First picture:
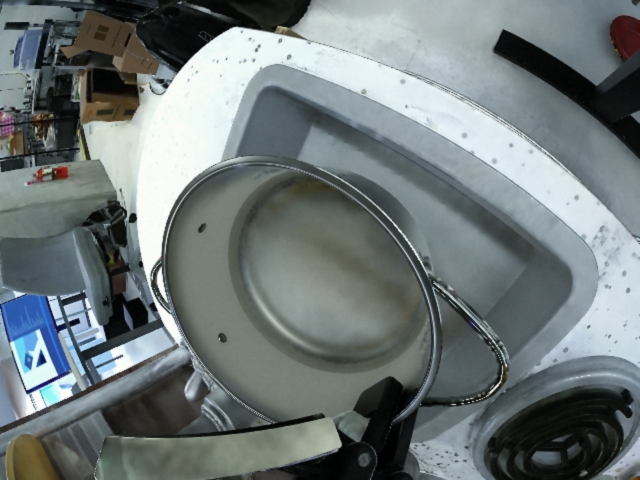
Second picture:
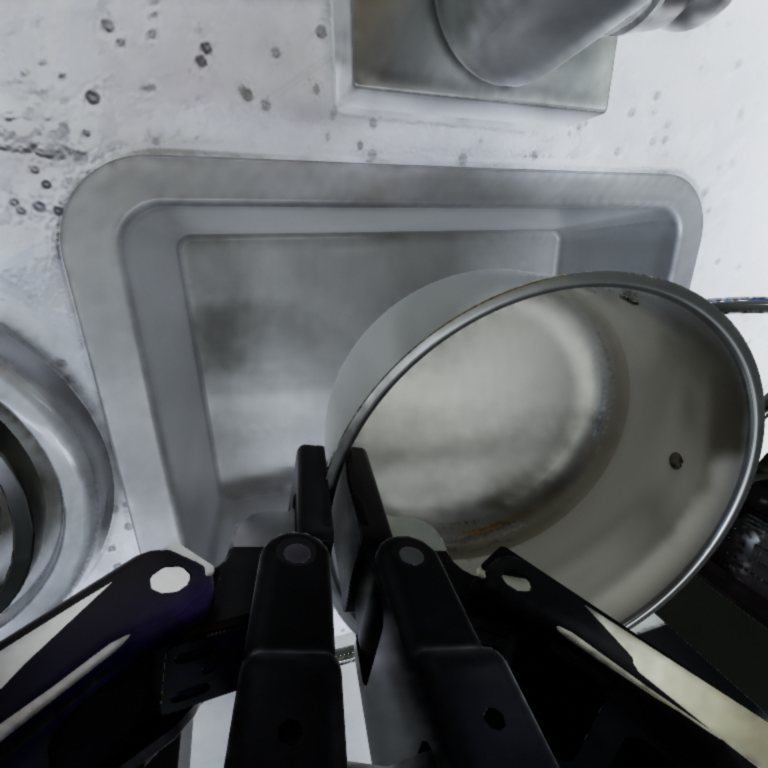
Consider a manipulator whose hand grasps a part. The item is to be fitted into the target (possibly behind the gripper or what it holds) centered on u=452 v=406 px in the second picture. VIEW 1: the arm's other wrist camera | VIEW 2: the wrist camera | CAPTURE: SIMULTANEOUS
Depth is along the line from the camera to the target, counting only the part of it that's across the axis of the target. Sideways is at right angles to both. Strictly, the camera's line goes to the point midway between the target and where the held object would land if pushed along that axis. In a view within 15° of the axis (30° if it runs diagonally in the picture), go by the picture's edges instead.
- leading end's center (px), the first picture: (326,273)
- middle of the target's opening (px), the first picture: (339,269)
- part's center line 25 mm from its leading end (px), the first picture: (306,292)
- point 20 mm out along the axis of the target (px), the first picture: (322,280)
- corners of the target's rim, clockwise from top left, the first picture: (261,79), (583,281), (405,435), (206,256)
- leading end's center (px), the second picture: (470,416)
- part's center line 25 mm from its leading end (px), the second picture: (496,447)
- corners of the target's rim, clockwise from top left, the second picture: (109,203), (687,207), (622,506), (198,620)
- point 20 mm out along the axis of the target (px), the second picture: (476,425)
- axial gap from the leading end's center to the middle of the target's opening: 12.3 mm
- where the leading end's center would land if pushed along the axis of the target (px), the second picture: (455,405)
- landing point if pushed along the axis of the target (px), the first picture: (337,267)

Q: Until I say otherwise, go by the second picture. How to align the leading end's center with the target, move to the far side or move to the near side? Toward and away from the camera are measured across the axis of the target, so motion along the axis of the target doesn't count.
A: near side

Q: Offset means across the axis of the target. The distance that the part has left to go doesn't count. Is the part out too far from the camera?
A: Yes

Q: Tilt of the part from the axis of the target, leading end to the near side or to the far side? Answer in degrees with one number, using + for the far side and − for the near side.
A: +4.9

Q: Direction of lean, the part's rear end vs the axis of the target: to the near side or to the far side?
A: near side

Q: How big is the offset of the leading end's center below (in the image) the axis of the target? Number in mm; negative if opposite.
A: -1.2

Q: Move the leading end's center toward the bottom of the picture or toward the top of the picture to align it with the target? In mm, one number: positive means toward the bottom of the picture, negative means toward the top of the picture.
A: +1.2

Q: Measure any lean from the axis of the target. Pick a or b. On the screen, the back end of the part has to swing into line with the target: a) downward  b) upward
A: b

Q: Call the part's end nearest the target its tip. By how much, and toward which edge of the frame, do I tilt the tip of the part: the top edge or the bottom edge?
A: 6.7° toward the bottom edge
